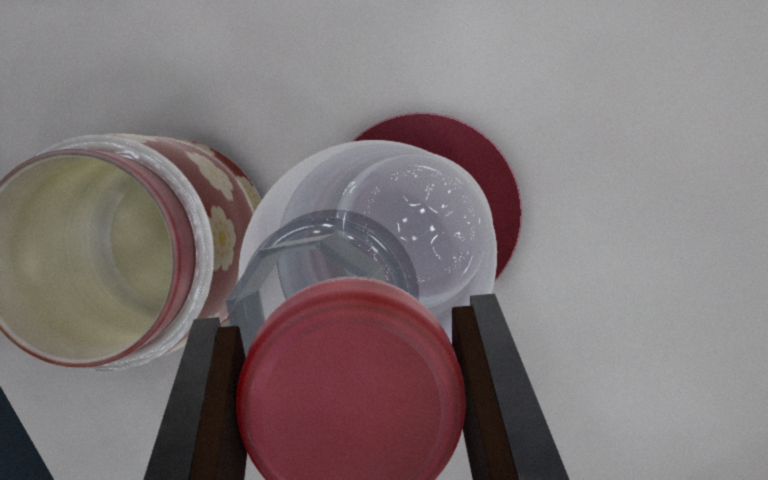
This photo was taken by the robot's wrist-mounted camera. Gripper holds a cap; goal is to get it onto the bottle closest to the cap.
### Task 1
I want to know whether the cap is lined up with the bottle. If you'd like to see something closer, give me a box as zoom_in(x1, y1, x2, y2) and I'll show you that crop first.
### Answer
zoom_in(120, 20, 580, 480)
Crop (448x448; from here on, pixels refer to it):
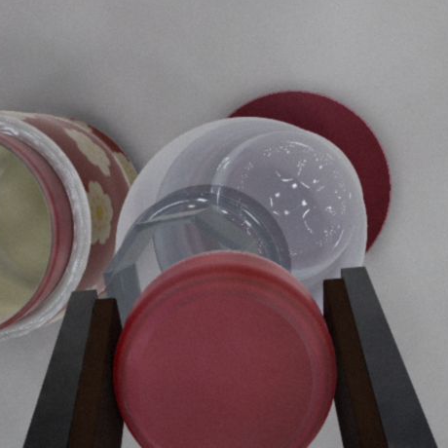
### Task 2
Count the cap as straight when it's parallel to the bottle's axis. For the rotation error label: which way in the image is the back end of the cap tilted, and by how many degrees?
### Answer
Right, 10°
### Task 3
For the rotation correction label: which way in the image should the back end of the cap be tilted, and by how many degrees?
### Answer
Left, 10°
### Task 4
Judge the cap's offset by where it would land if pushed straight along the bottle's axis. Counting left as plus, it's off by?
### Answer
-9.3 mm
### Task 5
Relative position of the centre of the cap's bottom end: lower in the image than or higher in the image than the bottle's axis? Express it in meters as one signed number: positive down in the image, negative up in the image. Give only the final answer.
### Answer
0.0075
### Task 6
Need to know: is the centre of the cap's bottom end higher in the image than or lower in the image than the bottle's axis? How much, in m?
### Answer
lower, 0.0075 m
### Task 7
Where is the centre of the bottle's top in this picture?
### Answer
[178, 292]
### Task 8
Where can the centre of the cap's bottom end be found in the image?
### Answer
[225, 347]
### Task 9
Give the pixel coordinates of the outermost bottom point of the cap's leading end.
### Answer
[226, 442]
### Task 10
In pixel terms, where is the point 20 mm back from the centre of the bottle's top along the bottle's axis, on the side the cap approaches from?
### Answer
[145, 319]
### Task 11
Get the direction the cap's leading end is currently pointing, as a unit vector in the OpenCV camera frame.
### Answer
[-0.04, -0.09, 1.00]
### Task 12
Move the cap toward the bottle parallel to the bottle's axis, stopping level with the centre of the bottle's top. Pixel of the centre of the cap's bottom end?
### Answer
[232, 337]
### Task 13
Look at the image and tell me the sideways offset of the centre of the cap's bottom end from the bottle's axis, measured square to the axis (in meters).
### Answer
0.0119 m
